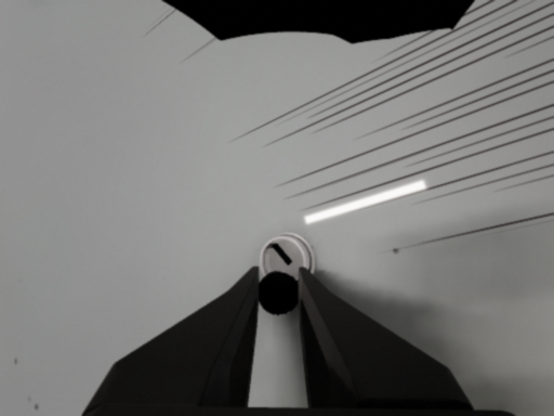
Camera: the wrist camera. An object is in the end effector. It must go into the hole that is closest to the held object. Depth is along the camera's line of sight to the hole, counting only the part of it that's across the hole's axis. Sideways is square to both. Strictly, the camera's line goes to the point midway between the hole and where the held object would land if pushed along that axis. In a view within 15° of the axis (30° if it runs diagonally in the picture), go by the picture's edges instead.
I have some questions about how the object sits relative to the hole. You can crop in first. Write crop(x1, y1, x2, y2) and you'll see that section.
crop(210, 200, 390, 380)
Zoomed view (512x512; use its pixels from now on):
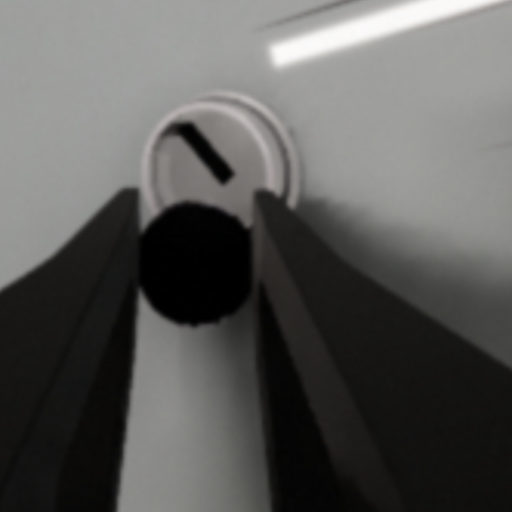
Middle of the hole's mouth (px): (205, 174)
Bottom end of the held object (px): (195, 260)
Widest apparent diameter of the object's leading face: 124 px
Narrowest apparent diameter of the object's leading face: 118 px
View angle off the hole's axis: 25°
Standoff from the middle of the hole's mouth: 4.6 mm
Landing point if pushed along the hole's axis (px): (207, 255)

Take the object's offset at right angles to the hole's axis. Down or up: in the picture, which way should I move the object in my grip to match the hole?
up

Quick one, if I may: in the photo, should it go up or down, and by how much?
Up, 13.0 mm

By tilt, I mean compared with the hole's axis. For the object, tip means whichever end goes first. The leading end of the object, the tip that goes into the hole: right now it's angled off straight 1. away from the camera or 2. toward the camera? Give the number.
1
